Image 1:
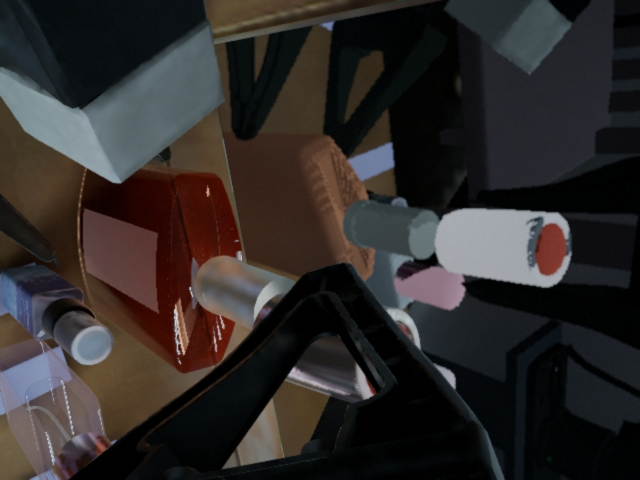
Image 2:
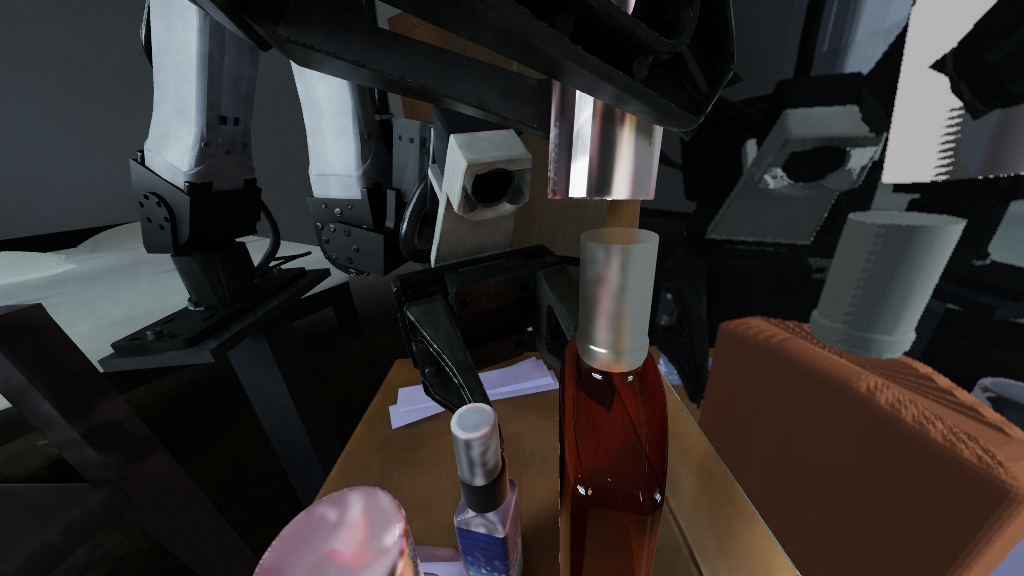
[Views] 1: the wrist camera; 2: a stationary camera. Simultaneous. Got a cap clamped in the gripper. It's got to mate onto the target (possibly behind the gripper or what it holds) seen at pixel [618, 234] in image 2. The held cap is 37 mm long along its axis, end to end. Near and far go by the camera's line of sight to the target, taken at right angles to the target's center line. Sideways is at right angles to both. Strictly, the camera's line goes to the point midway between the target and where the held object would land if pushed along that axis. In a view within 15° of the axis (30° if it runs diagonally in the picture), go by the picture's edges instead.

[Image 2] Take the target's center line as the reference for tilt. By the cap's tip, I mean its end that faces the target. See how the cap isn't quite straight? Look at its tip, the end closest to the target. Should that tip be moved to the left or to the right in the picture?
Right
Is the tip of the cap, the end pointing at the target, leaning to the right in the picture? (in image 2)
No
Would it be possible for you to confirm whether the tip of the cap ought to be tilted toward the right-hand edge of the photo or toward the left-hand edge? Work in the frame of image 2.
It ought to be tilted toward the right-hand edge.
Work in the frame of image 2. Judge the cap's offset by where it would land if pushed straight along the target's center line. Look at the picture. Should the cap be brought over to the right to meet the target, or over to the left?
right
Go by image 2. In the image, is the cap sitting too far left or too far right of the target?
Left
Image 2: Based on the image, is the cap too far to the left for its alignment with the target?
Yes
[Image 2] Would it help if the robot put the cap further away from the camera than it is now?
Yes
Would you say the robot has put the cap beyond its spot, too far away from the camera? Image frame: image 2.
No
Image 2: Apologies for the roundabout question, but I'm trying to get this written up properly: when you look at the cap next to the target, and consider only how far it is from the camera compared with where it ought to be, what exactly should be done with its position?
Move it farther from the camera
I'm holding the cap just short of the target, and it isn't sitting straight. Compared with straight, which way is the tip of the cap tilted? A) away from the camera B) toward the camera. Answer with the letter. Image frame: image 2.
B
